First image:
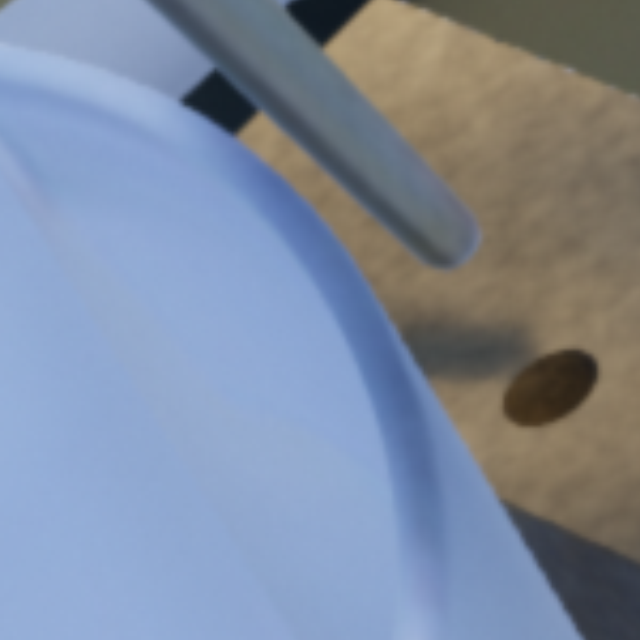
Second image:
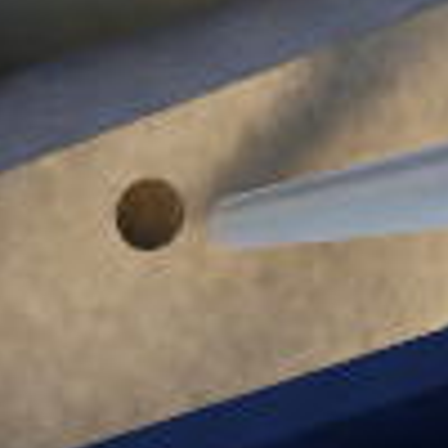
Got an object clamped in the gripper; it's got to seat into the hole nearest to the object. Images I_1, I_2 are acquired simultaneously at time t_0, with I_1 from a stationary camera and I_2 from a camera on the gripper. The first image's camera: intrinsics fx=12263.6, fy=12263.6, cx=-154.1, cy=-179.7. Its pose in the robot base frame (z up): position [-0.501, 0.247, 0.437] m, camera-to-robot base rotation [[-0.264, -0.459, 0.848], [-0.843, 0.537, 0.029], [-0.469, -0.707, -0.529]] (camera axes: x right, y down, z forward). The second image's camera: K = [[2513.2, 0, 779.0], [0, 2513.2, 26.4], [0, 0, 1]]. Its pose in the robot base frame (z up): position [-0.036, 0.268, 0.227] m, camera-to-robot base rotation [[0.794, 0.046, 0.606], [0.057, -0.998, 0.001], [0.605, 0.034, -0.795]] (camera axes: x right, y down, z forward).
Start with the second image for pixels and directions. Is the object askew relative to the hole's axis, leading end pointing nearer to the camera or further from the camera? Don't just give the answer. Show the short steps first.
Leading end at [226, 224]
30 mm back along its center line: [407, 193]
If it were straight, that would be at [417, 267]
The difference has a component of 25.0 px nearer to the camera
At about 13.0 px/mm, that's 25.0 / 13.0 = 1.9 mm
Its rear end leans asin(1.9 / 30) = 4° that way, so its leading end points further from the camera
Answer: further

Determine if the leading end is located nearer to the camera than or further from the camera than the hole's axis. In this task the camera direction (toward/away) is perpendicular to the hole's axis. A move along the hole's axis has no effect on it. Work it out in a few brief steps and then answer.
The second image: leading end at [226, 224], hole at [150, 214]
The first image: leading end at [463, 253], hole at [550, 388]
Let g be the gap along the axis, d the offset away from the second image's camera, and s the offset downward in the second image
s ≈ -0.5 mm
In the second image it looks 5.7 mm out along the axis: 0.41 g + 0.91 d = 5.7
In the first image it looks 8.8 mm out along the axis: 0.81 g + 0.57 d - 0.13 s = 8.8
Solving: g = 9.3 mm, d = 2.1 mm
Answer: further

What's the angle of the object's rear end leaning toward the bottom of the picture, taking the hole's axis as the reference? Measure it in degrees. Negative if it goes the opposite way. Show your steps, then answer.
Leading end at [226, 224]
30 mm back along its center line: [407, 193]
If it were straight, that would be at [417, 267]
The difference has a component of 70.2 px toward the top of the picture
At about 14.95 px/mm, that's 70.2 / 14.95 = 4.7 mm
Its rear end leans asin(4.7 / 30) = 9° that way, so its leading end points toward the bottom of the picture
Answer: -9
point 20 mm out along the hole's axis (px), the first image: [388, 136]
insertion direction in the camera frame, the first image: [0.47, 0.71, 0.53]
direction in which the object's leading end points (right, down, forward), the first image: [0.59, 0.59, 0.54]
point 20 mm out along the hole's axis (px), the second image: [261, 239]
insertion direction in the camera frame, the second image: [-0.61, -0.03, 0.80]
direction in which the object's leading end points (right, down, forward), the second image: [-0.58, 0.13, 0.80]
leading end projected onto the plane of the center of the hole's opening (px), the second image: [176, 213]
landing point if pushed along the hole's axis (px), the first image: [537, 368]

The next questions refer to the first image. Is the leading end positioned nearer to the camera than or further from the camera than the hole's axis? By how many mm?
further, 2.2 mm

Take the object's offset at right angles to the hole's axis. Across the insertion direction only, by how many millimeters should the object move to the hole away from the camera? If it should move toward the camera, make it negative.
-2.2 mm
